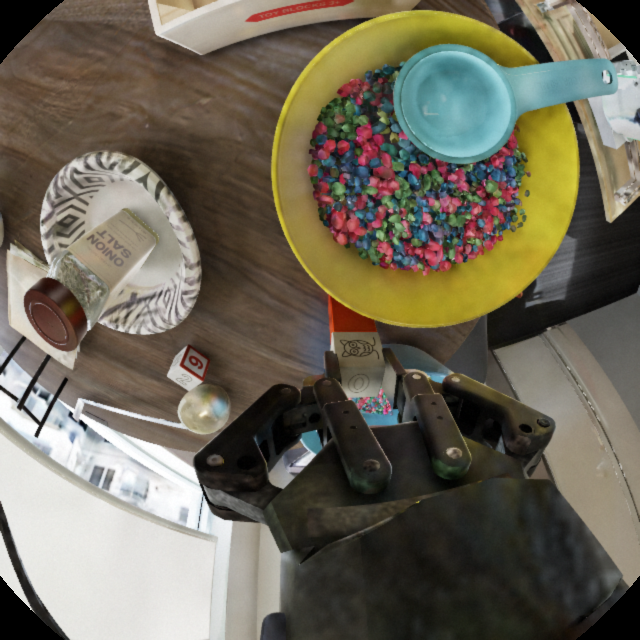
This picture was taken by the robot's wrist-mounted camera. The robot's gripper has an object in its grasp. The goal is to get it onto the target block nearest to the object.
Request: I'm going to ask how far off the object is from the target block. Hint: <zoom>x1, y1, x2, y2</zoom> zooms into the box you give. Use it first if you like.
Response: <zoom>310, 300, 410, 400</zoom>
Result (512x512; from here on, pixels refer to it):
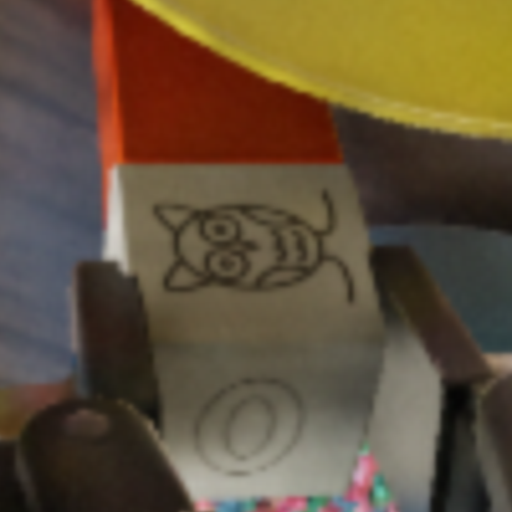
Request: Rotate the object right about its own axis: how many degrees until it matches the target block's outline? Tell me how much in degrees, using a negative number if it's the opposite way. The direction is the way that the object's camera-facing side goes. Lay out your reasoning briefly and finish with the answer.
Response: Across its leading end, its midline runs from [104, 247] to [330, 245]
Matched to the target block, that would run from [104, 250] to [331, 242]
So it's rolled about 2° right
Final answer: -2
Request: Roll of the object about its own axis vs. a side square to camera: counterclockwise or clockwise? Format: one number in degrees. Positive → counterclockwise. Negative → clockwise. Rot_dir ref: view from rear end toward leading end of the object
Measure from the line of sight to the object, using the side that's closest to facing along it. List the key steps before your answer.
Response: Across its leading end, its midline runs from [104, 247] to [330, 245]
Square to the camera, that would run from [105, 266] to [331, 226]
So it's rolled about 13° clockwise
Final answer: -13
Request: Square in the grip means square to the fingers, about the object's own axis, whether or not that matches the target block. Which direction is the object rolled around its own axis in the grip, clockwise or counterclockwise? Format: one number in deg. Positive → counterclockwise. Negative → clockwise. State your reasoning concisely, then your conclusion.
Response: Across its leading end, its midline runs from [104, 247] to [330, 245]
Square in the fingers, that would run from [104, 249] to [331, 242]
So it's rolled about 2° clockwise
Final answer: -2
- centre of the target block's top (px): [224, 245]
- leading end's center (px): [218, 246]
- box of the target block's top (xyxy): [111, 160, 347, 322]
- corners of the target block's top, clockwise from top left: [117, 164], [347, 160], [318, 316], [111, 322]
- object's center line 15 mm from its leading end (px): [233, 333]
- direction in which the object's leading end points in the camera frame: [-0.04, -0.63, 0.77]
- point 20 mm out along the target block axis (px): [242, 361]
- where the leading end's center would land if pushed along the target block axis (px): [217, 237]
